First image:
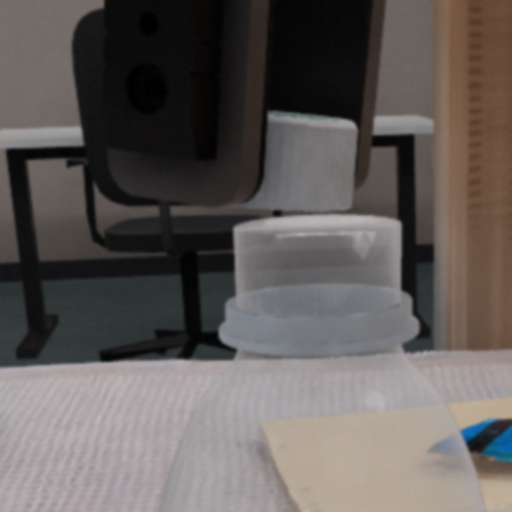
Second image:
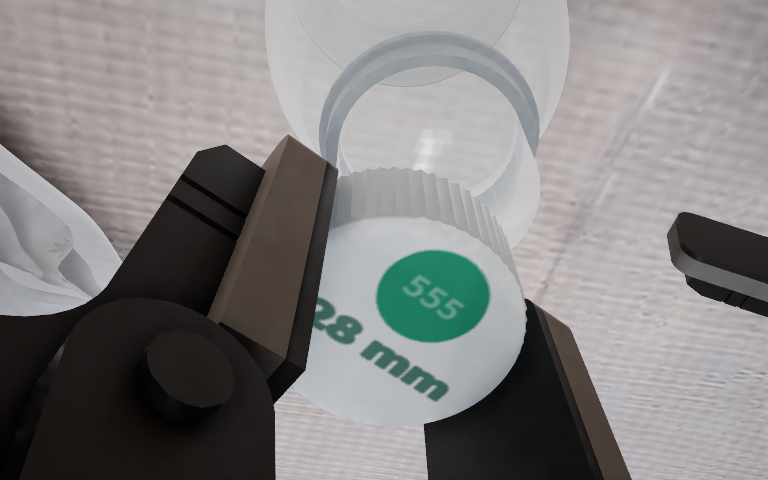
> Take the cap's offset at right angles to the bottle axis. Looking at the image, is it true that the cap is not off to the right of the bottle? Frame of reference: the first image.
Yes
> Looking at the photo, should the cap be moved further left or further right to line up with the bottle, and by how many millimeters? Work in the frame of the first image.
Further right, 9.8 mm
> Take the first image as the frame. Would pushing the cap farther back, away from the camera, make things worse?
Yes
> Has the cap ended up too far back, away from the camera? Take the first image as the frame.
Yes
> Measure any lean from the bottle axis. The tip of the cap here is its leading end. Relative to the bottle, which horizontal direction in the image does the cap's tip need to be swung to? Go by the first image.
Right
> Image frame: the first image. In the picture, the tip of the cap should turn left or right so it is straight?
right
